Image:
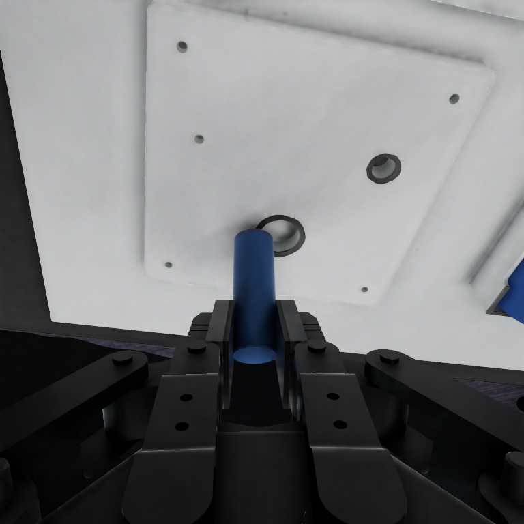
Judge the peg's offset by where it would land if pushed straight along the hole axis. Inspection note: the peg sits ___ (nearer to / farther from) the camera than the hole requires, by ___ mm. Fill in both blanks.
Nearer to, 2.2 mm
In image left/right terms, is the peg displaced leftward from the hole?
Yes
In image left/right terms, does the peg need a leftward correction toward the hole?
No
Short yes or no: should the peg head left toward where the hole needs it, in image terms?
No
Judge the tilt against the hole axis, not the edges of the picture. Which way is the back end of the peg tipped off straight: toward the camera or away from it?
The back end is tipped away from the camera.
